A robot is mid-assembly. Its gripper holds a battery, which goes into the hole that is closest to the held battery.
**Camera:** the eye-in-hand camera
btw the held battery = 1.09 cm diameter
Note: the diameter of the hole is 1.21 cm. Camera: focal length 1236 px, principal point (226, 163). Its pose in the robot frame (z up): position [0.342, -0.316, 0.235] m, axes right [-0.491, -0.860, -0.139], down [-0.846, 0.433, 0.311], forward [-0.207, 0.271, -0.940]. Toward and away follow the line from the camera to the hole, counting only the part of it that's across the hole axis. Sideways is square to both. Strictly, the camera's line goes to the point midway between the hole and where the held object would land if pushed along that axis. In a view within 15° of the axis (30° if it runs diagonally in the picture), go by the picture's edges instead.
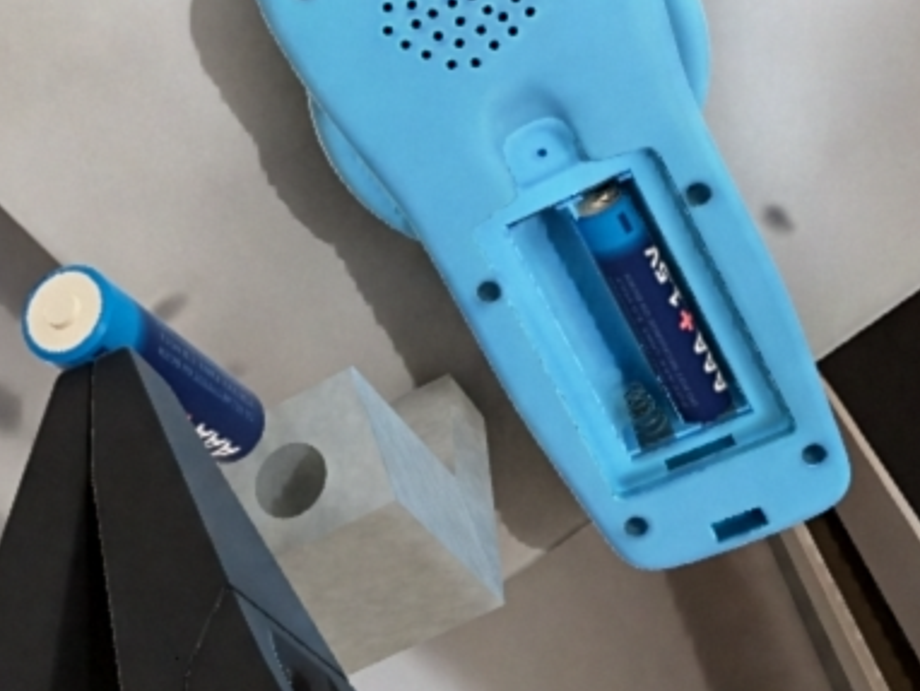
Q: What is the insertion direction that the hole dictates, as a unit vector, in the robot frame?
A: [-0.86, 0.00, -0.51]
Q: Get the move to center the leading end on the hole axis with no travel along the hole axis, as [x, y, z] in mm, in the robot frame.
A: [1.5, 2.1, -2.6]
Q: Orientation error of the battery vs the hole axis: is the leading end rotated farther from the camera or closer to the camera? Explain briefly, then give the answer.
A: Leading end at (229, 424)
30 mm back along its center line: (130, 356)
If it were straight, that would be at (105, 315)
The difference has a component of 39.9 px closer to the camera
At about 5.8 px/mm, that's 39.9 / 5.8 = 6.9 mm
Its rear end leans asin(6.9 / 30) = 13° that way, so its leading end points farther from the camera
=> Farther
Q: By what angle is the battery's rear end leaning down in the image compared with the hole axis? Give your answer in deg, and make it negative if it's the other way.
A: 3
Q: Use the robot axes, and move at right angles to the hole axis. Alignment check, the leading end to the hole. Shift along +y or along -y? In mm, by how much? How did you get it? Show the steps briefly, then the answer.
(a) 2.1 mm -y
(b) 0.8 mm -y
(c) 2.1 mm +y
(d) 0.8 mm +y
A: Move down in the image ≈ 0.1 mm, along [-0.27, 0.84, 0.47]
Move farther from the camera ≈ 3.7 mm, along [0.43, 0.54, -0.72]
y: 0.1 × 0.84 + 3.7 × 0.54 = 2.1 mm
=> c
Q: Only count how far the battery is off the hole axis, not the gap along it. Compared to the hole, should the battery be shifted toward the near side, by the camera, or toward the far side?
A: Toward the far side, 3.7 mm.
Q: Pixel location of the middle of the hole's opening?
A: (290, 479)
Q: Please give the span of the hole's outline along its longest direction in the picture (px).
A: 82
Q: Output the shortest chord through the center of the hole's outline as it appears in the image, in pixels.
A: 65
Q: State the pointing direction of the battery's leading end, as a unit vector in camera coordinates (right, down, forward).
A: [0.38, 0.43, 0.81]
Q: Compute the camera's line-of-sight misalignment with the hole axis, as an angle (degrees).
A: 37
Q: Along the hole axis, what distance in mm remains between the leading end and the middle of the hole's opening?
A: 23.1 mm
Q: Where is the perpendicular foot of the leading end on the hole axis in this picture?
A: (213, 411)
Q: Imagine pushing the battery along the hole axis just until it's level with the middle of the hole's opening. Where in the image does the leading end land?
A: (306, 492)
